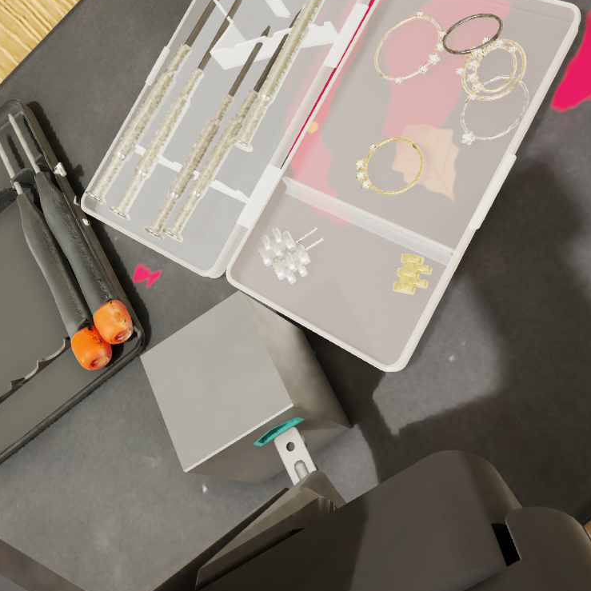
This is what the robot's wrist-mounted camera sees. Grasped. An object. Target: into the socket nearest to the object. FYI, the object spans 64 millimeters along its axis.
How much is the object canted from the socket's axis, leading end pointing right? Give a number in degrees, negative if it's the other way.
0
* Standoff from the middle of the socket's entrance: 1.4 mm

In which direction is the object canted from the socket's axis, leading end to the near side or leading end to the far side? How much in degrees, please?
0°
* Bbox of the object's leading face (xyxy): [271, 423, 296, 439]
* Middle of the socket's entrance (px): (276, 431)

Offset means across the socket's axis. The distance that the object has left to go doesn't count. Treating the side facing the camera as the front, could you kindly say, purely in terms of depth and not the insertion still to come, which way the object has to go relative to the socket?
Toward the back

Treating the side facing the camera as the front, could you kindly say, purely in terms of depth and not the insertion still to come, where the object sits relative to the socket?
In front of it
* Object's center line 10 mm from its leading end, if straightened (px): (301, 468)
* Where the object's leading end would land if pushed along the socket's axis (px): (281, 426)
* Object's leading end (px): (284, 431)
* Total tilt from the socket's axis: 0°
